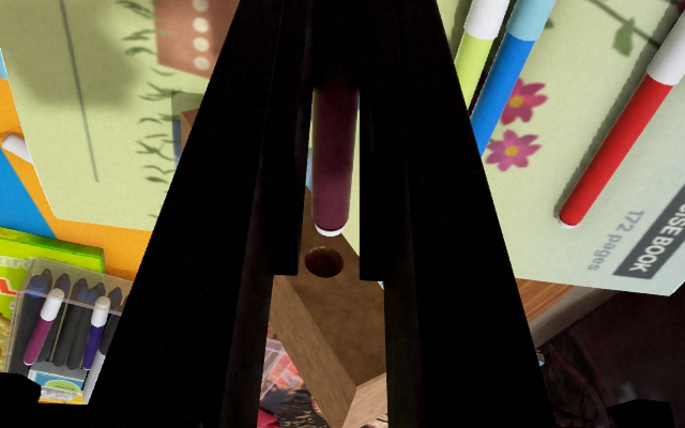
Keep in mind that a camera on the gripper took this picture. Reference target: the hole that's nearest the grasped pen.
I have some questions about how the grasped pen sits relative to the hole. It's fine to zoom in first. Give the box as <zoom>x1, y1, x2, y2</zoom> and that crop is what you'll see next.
<zoom>200, 100, 430, 330</zoom>
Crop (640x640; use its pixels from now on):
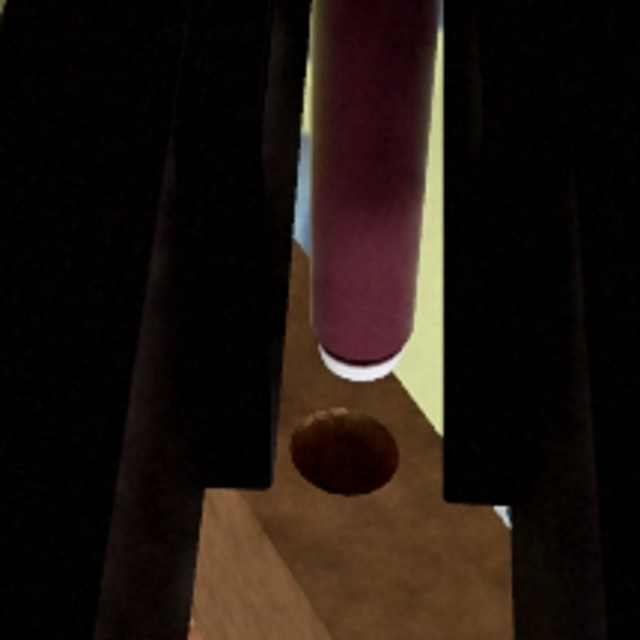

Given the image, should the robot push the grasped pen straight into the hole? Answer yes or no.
No. Swing the grasped pen's rear end 6° to the right and 6° further from the camera, pivoting on its leading end. Then push it straight in.
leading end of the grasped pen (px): [360, 358]
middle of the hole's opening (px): [344, 451]
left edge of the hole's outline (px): [290, 439]
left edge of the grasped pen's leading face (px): [320, 352]
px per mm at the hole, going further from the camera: 9.3
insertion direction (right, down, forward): [-0.16, 0.68, 0.72]
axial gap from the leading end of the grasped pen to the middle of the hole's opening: 0.0118 m
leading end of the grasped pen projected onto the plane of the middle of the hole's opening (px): [339, 452]
